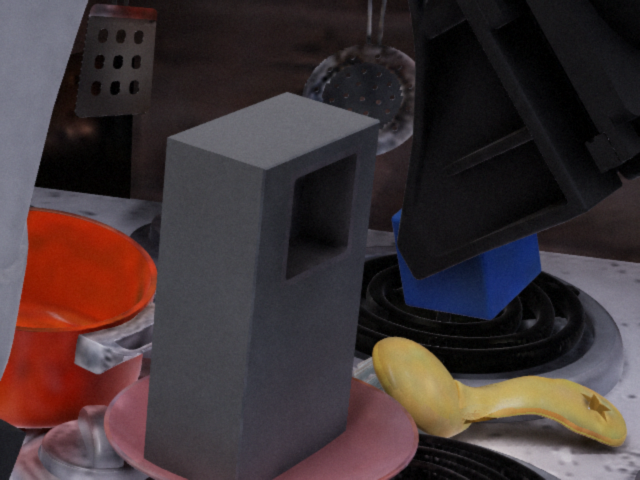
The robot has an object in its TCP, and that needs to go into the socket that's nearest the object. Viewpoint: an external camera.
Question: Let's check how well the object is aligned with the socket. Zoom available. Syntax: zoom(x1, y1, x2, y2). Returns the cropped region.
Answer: zoom(220, 30, 590, 400)
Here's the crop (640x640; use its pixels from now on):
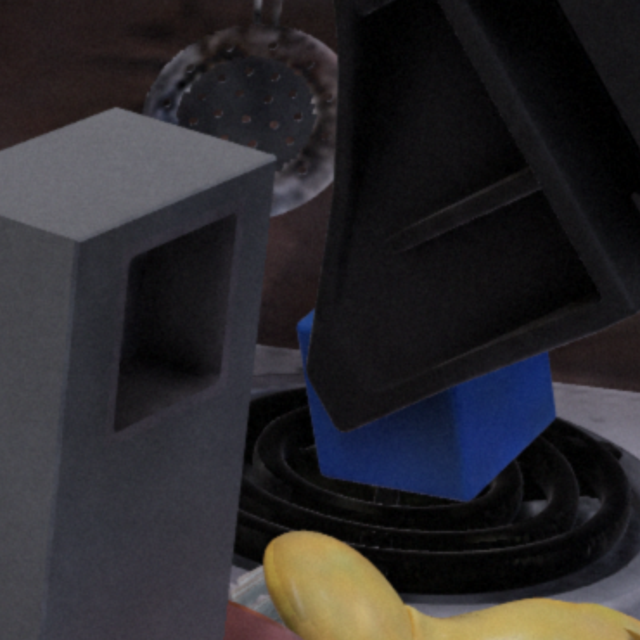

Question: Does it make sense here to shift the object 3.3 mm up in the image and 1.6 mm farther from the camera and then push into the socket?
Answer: No. That move goes the wrong way. Swing the object's back end 8° down in the image and 5° farther from the camera, pivoting on its leading end. Turn it 12° clockwise, as seen from its back end. Move the object 3.3 mm down in the image and 1.6 mm farther from the camera. Then push it straight in.

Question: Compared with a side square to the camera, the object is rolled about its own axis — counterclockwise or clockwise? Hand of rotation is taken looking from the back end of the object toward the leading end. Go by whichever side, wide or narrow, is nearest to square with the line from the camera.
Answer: counterclockwise

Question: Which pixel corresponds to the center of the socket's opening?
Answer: (175, 321)

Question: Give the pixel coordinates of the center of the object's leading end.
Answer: (352, 359)

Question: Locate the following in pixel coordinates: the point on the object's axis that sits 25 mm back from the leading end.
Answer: (482, 380)

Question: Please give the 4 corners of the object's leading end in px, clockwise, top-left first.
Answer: (291, 323), (387, 242), (409, 394), (317, 478)

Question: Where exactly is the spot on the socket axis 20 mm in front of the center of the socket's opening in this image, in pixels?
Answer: (274, 354)

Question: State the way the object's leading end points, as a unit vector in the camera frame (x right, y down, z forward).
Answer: [-0.82, -0.13, 0.55]

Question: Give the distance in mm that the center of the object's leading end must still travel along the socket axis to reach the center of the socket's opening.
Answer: 35.0 mm

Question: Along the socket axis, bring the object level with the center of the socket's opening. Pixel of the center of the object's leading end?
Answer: (177, 302)

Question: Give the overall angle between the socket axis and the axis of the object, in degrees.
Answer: 9°
